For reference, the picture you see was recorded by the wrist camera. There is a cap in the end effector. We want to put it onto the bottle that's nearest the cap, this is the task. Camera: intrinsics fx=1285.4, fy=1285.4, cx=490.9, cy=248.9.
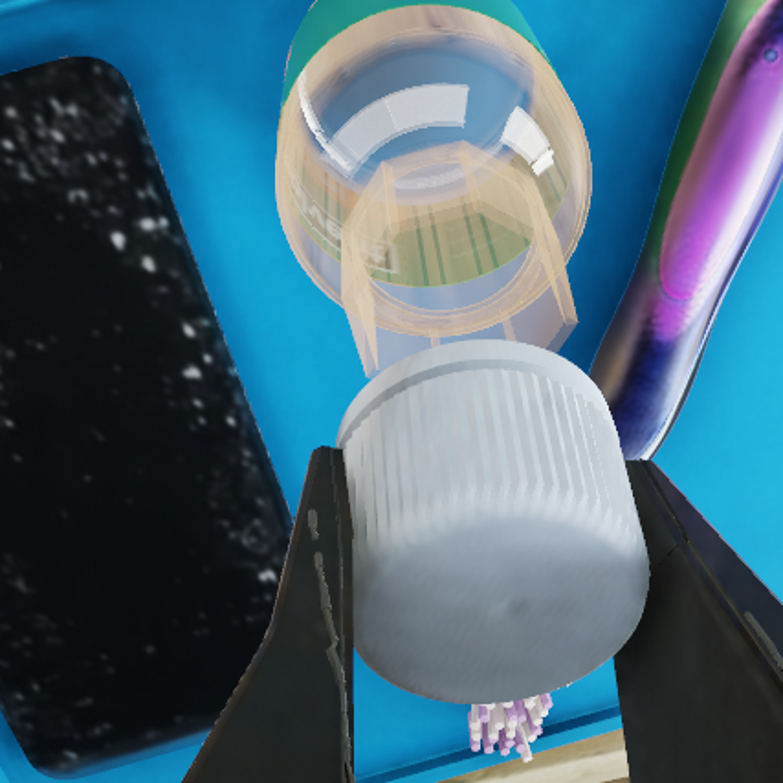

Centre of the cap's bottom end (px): [475, 448]
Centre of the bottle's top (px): [461, 310]
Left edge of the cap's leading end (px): [337, 473]
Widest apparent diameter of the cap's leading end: 280 px
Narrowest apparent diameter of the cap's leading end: 205 px
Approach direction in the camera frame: [-0.11, -0.39, 0.91]
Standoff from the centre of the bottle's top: 4.0 mm
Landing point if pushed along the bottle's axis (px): [471, 430]

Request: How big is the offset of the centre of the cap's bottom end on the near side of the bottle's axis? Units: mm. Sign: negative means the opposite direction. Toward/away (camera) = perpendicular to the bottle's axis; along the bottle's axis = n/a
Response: -15.5

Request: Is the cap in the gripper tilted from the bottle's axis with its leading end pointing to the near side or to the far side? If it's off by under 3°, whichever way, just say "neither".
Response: Near side

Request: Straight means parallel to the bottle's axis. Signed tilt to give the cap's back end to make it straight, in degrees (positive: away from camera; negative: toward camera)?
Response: -11°
